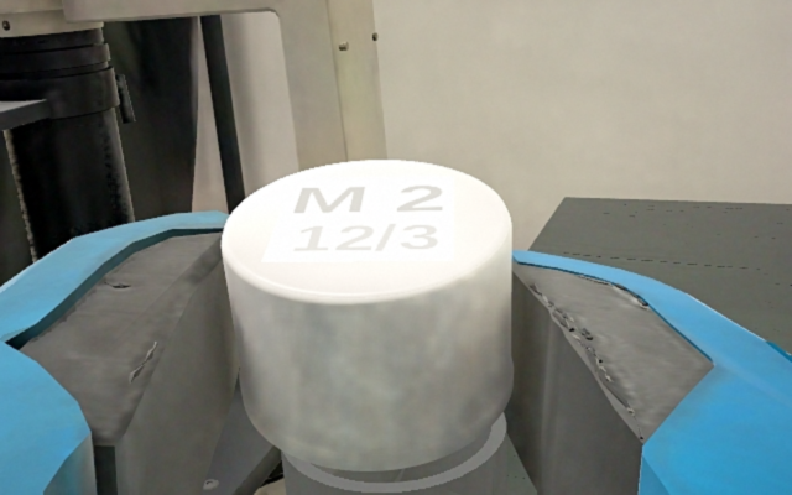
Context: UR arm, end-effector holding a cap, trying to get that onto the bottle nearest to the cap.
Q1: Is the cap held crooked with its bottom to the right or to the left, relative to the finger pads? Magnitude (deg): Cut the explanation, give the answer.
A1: 2.2 deg right

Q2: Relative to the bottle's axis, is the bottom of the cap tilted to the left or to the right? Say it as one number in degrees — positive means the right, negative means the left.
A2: -0.1

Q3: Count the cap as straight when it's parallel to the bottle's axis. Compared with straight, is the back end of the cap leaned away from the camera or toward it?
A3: Toward the camera

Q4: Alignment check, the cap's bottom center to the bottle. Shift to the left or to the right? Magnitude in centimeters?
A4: 0.2 cm right

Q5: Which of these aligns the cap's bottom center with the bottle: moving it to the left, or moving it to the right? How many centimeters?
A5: 0.2 cm right

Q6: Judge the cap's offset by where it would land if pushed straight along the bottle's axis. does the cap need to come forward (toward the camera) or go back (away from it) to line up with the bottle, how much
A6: forward, 2 mm

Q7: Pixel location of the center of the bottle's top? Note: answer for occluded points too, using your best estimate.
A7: [392, 423]

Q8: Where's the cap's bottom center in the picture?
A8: [377, 371]

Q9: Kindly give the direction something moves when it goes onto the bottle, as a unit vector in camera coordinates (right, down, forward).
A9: [0.06, 0.94, 0.33]

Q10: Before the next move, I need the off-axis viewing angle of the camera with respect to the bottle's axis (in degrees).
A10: 58.6

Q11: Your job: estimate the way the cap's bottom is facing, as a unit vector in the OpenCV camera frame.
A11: [0.05, 0.86, 0.51]

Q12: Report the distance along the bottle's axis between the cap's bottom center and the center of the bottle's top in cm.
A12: 0.8 cm

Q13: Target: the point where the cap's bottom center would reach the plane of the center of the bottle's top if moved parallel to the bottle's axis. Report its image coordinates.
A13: [381, 417]

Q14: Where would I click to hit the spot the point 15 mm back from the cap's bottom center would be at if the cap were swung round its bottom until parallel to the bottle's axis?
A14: [370, 280]

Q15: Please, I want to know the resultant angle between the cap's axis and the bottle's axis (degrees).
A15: 11.1
